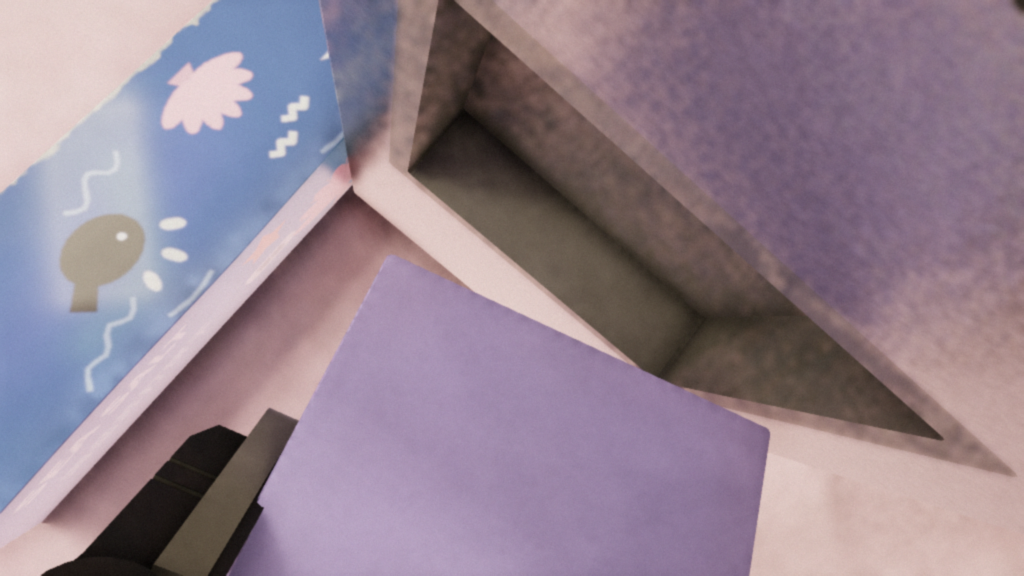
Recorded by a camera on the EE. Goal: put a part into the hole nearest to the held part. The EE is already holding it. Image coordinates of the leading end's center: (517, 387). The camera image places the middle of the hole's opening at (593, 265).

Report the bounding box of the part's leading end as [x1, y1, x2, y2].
[343, 247, 773, 465]

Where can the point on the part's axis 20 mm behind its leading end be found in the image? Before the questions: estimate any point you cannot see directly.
(484, 483)

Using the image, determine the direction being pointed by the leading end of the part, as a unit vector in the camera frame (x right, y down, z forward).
[0.31, -0.84, 0.44]

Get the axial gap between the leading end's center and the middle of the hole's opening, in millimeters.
21.4

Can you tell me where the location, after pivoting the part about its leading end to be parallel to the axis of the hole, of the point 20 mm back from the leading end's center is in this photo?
(455, 467)

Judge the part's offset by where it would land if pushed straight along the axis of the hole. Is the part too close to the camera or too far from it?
Too far

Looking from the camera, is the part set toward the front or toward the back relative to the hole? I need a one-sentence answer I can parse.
It is set toward the back.

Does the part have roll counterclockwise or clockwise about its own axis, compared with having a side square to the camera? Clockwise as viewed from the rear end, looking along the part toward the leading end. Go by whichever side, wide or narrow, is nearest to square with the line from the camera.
clockwise

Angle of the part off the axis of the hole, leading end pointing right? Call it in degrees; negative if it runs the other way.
-17.8

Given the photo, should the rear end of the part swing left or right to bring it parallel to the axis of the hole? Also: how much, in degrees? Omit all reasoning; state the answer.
17.8° left

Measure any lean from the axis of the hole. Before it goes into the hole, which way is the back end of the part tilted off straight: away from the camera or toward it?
The back end is tilted 15.4° toward the camera.

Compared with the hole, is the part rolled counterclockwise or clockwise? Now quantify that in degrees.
1.4° counterclockwise
